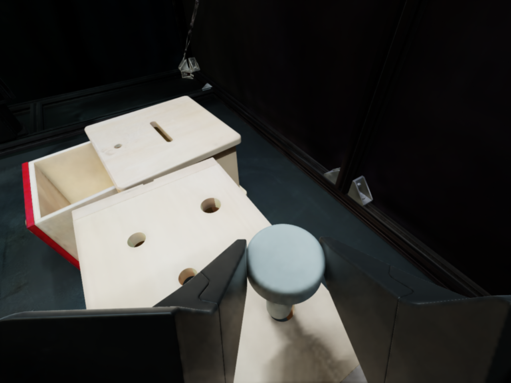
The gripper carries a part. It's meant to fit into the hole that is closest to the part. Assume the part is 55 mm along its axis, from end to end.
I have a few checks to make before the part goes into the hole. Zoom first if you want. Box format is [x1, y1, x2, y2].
[210, 250, 320, 360]
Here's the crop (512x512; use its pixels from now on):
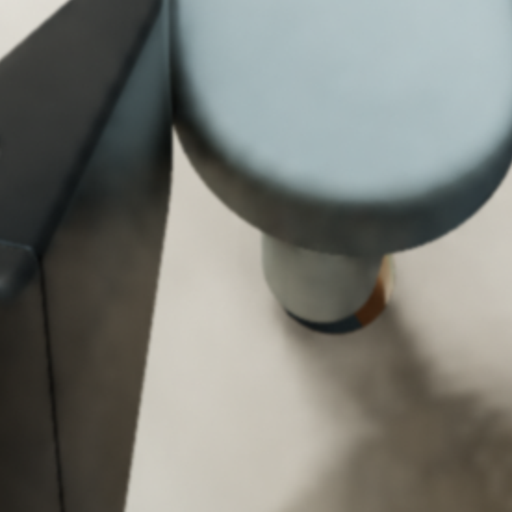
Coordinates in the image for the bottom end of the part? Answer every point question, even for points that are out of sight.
(319, 261)
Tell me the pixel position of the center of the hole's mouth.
(330, 265)
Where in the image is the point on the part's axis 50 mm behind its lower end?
(346, 48)
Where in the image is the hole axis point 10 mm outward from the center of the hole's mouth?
(336, 234)
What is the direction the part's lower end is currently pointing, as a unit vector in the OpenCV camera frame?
[0.02, 0.71, 0.70]
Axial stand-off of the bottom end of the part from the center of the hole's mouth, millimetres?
5 mm
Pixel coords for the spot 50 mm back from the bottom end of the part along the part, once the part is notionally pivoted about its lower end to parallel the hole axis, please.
(349, 57)
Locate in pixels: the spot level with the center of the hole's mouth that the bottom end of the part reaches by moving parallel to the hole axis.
(317, 276)
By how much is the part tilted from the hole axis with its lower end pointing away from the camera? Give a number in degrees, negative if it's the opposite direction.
-1
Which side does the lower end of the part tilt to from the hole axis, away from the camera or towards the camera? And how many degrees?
Towards, 1°
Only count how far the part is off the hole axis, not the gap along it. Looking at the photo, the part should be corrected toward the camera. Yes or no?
No
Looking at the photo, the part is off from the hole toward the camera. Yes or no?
Yes
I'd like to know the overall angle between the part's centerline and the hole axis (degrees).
1°
